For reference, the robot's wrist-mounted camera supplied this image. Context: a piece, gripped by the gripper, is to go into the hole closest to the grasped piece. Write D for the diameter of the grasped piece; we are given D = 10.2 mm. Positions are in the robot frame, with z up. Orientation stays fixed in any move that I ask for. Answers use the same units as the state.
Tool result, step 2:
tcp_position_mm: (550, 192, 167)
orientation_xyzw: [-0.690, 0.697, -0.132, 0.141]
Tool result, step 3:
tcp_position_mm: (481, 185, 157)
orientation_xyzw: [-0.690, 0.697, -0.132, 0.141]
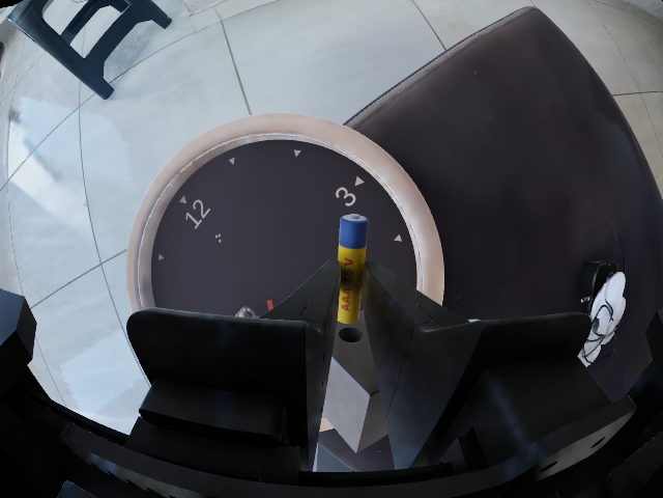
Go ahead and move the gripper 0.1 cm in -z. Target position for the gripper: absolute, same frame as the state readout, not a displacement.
(481, 185, 156)
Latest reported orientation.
[-0.690, 0.697, -0.132, 0.141]
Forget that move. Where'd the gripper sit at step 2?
(550, 192, 167)
